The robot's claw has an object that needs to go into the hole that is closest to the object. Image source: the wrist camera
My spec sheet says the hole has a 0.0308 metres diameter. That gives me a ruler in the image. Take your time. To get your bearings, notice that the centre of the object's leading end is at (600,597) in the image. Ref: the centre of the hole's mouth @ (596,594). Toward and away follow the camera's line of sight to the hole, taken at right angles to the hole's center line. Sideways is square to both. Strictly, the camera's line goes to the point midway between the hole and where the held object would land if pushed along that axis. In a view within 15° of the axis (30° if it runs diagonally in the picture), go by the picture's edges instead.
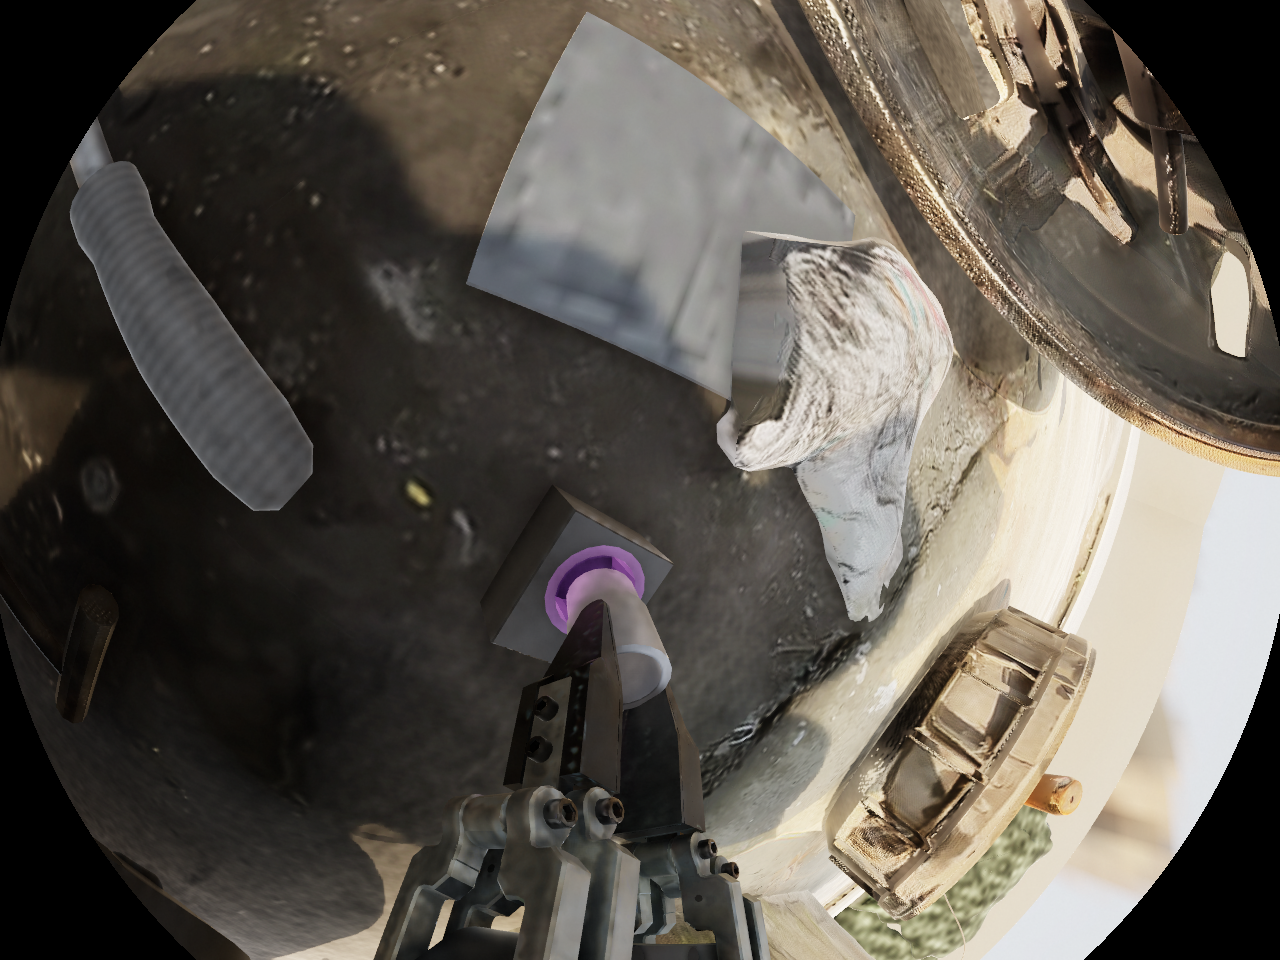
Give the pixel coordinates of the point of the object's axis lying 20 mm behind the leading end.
(611,634)
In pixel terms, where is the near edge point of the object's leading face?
(583,573)
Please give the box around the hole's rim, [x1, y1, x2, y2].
[555, 555, 635, 629]
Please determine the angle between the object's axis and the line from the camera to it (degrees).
37
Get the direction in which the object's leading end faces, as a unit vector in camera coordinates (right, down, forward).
[-0.24, -0.36, 0.90]
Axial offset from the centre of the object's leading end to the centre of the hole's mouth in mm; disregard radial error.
6.9 mm
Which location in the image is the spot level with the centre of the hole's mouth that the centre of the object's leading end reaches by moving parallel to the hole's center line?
(593,587)
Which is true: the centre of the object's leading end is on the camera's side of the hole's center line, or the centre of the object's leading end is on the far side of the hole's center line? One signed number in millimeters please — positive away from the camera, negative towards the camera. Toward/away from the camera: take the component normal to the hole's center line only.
-3.0
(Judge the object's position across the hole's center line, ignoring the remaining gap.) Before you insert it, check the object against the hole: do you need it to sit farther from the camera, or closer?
Farther
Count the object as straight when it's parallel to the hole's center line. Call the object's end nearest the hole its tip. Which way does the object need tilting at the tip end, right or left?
Left
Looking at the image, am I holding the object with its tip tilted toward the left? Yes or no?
No
